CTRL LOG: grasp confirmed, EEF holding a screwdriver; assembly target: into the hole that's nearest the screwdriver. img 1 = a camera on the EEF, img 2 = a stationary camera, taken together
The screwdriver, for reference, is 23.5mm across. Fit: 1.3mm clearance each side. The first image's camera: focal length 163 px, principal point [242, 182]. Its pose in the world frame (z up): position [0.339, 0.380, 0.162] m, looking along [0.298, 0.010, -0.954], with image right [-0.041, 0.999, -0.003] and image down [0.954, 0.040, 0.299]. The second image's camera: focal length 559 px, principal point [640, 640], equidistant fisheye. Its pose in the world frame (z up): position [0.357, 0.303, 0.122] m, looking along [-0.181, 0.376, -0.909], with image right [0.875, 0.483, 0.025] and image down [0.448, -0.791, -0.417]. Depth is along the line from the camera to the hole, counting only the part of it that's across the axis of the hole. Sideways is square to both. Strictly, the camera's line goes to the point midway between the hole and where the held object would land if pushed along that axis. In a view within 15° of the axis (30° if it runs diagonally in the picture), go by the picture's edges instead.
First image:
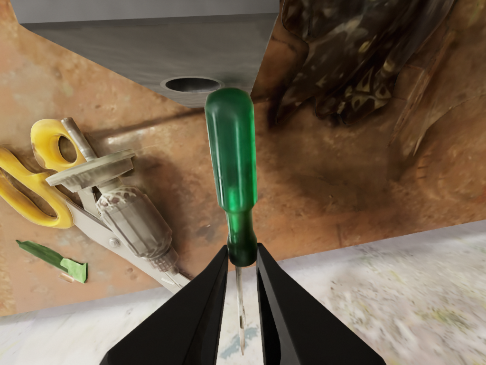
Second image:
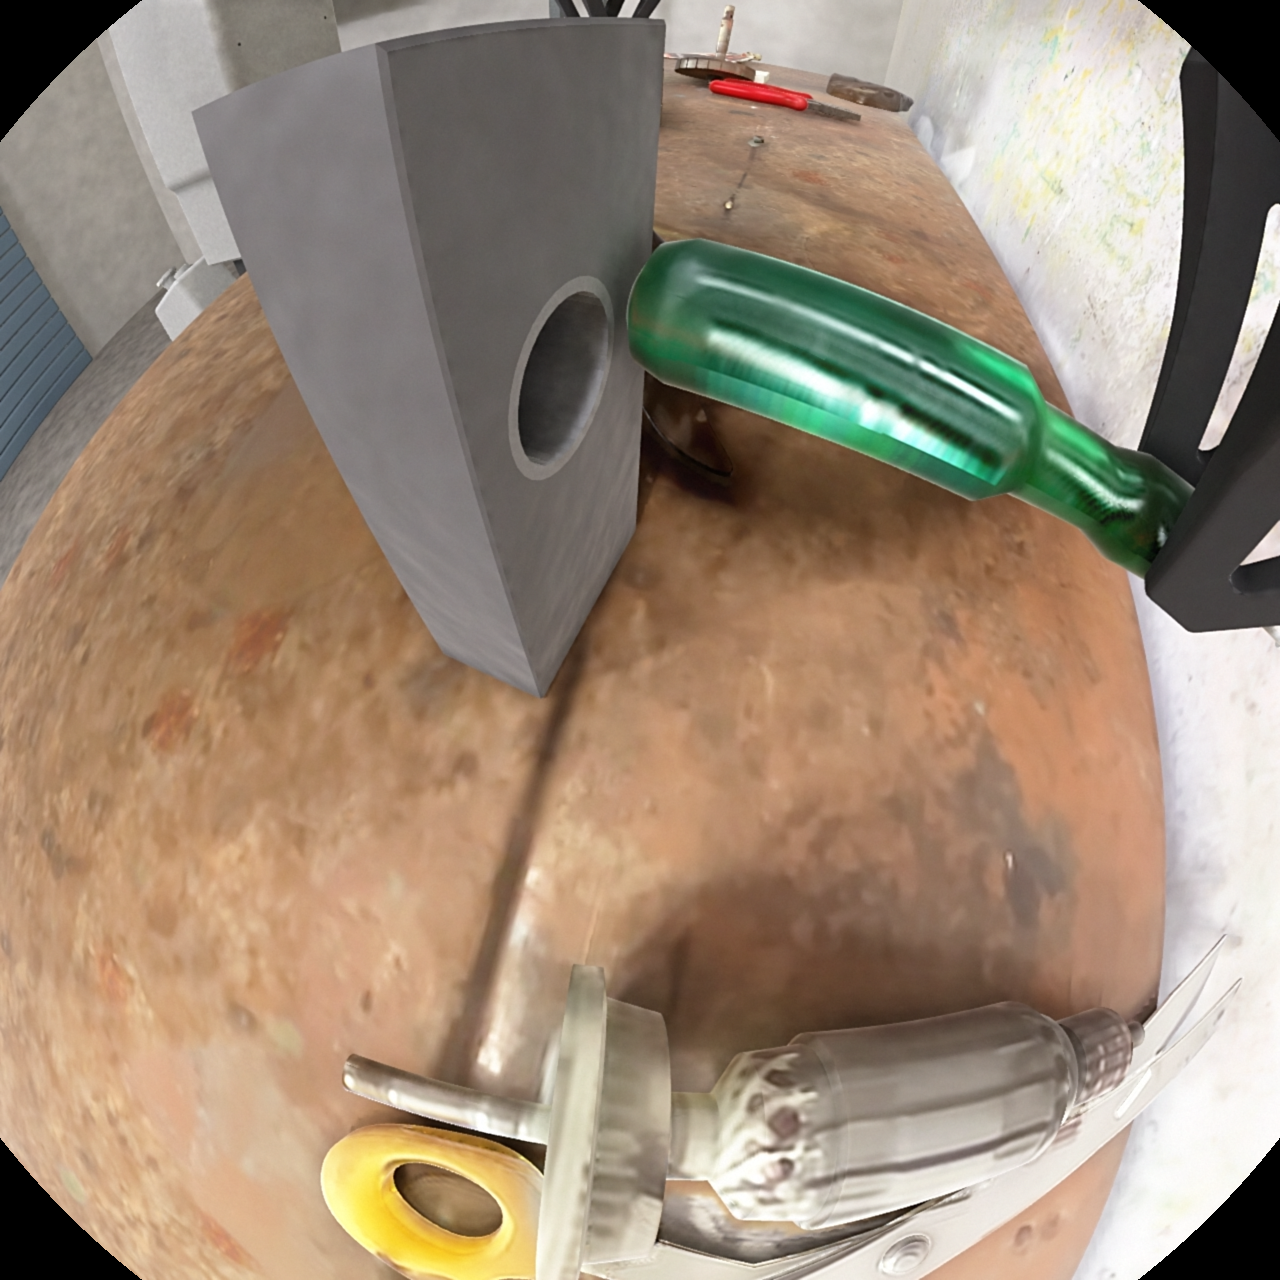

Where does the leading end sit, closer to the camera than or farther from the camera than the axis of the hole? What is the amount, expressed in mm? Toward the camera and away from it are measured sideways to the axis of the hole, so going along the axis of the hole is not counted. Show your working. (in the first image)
The first image: leading end at [227, 88], hole at [194, 86]
The second image: leading end at [636, 298], hole at [567, 379]
Let g be the gap along the axis, d the offset away from the first image's camera, and s the offset to the right in the first image
s ≈ 15.7 mm
In the first image it looks 0.8 mm out along the axis: 0.97 g + 0.23 d - 0.02 s = 0.8
In the second image it looks -15.4 mm across the axis (down is positive): 0.84 d - 0.55 s = -15.4
Solving: g = 3.1 mm, d = -8.1 mm
Answer: Closer, 8.1 mm

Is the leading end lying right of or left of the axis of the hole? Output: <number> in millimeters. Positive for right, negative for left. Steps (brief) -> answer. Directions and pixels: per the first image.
Leading end at [227, 88], hole at [194, 86]
Gap along the axis ≈ 3.1 mm
Pushed straight in, it lands at [227, 81]
Its miss has a component of 33.2 px right
Scale that way ≈ 2.12 px/mm
Offset = 33.2 / 2.12 = 15.7 mm
Answer: 15.7

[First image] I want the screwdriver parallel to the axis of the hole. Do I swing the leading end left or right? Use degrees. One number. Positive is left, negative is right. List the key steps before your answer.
Leading end at [227, 88]
50 mm back along its center line: [236, 188]
If it were straight, that would be at [234, 189]
The difference has a component of 1.7 px right
At about 1.78 px/mm, that's 1.7 / 1.78 = 1.0 mm
Its rear end leans asin(1.0 / 50) = 1° that way, so its leading end points left
Answer: -1

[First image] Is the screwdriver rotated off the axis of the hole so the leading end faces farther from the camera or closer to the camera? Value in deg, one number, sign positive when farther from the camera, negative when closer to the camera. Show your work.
Leading end at [227, 88]
50 mm back along its center line: [236, 188]
If it were straight, that would be at [234, 189]
The difference has a component of 0.4 px farther from the camera
At about 0.62 px/mm, that's 0.4 / 0.62 = 0.6 mm
Its rear end leans asin(0.6 / 50) = 1° that way, so its leading end points closer to the camera
Answer: -1
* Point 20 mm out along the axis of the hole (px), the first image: [199, 128]
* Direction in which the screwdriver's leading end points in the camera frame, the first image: [-0.07, -0.95, -0.31]
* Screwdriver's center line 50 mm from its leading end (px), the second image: [954, 409]
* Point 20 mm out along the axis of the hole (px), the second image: [701, 418]
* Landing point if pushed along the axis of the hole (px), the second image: [618, 294]

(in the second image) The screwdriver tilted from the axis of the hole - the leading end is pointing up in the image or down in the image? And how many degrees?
0°
